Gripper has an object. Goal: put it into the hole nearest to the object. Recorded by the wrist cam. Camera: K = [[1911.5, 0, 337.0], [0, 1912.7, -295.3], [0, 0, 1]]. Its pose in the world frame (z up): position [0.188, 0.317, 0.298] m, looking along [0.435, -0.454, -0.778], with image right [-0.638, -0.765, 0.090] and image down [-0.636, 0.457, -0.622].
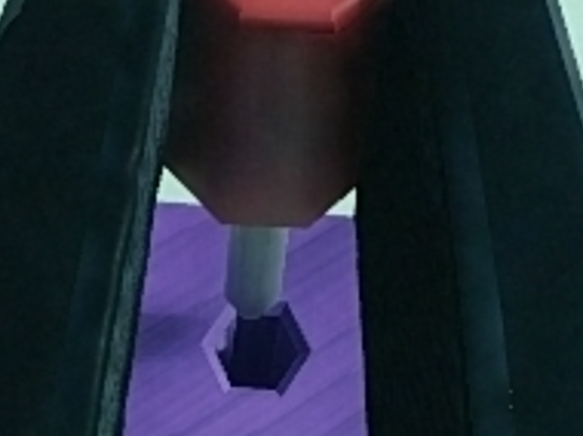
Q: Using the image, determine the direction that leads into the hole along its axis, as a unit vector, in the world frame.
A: [0.00, 0.00, -1.00]

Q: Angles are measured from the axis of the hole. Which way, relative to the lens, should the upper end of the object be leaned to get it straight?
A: Toward the lens

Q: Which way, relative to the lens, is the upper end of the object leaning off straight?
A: Away from the lens

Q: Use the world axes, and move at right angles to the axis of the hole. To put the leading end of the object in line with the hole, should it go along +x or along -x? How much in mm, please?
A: -x, 1.8 mm

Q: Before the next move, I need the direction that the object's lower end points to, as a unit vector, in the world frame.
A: [-0.06, 0.04, -1.00]

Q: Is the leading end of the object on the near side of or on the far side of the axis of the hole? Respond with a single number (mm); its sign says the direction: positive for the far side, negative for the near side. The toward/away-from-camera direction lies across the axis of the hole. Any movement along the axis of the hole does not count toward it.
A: 1.7

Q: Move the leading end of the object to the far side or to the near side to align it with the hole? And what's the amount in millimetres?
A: Near side, 1.7 mm

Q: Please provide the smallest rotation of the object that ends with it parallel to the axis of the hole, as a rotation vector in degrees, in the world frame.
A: [-2, -3, 0]

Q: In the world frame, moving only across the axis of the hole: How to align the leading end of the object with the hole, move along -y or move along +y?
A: +y
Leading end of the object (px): (250, 306)
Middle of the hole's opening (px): (256, 346)
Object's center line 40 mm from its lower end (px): (281, 2)
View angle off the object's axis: 25°
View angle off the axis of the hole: 20°
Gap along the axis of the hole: 3.1 mm
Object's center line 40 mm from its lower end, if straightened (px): (288, 43)
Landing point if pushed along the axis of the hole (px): (248, 322)
